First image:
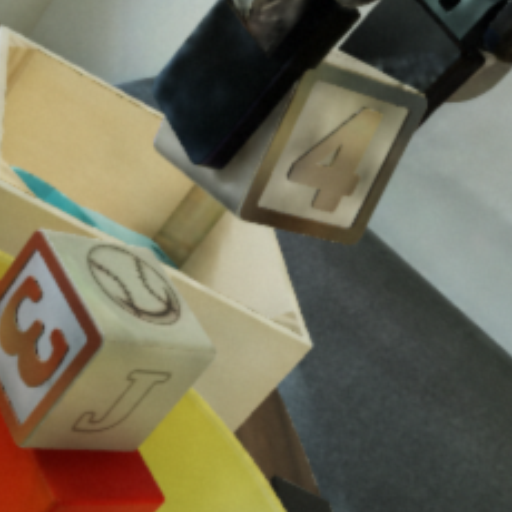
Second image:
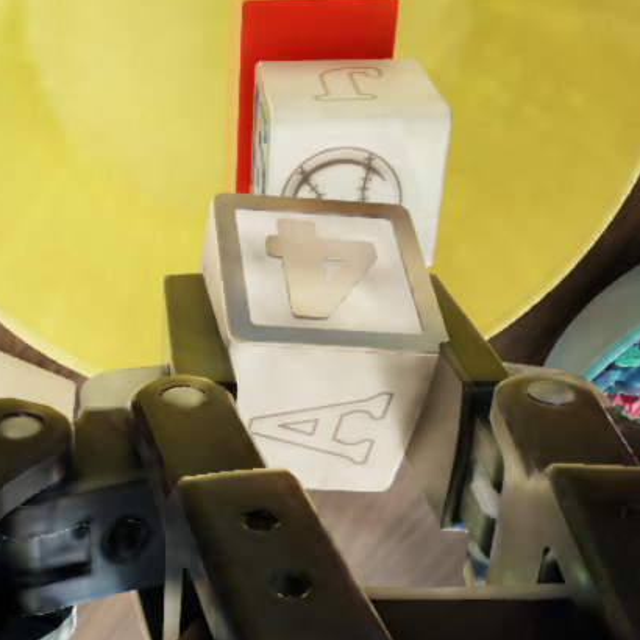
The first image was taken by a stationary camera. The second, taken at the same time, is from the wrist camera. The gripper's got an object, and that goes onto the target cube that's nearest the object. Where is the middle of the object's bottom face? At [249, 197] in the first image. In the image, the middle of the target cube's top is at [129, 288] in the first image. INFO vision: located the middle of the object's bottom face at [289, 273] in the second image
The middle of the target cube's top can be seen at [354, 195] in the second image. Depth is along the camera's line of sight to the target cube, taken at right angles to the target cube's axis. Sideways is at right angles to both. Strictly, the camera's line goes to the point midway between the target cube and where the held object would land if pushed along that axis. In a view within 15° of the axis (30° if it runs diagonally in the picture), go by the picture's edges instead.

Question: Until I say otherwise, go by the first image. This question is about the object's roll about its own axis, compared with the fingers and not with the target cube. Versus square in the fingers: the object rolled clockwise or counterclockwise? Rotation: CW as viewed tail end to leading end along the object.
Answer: clockwise
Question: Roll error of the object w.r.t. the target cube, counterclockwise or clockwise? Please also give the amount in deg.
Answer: clockwise, 7°
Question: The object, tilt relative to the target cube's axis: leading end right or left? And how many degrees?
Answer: right, 13°
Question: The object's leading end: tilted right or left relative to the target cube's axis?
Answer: right
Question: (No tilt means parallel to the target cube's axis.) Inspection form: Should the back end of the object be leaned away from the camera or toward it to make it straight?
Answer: The back end should be leaned 7° toward the camera.
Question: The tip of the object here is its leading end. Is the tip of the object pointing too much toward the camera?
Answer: Yes
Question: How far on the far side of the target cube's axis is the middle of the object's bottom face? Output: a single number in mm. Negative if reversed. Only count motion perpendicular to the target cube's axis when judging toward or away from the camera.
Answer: 12
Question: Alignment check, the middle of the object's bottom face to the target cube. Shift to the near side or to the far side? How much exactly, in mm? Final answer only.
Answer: near side, 12 mm
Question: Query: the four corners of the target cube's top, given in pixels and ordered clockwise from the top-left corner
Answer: [37, 224], [150, 245], [222, 353], [104, 340]
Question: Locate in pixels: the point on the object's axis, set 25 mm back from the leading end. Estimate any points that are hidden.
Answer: [308, 76]
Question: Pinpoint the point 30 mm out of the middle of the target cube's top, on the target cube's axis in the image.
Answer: [223, 170]
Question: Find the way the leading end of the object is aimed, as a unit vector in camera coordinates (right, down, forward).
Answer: [-0.36, 0.88, 0.30]
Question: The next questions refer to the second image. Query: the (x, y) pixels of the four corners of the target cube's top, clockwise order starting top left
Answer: [269, 115], [455, 111], [433, 270], [262, 272]
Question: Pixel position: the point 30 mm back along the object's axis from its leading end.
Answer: [318, 420]
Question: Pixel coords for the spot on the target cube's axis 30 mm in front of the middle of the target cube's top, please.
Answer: [386, 276]
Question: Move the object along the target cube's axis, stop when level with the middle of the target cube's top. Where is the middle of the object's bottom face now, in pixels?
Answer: [274, 207]
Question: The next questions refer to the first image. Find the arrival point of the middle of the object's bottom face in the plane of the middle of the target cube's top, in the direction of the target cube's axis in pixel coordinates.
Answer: [174, 288]
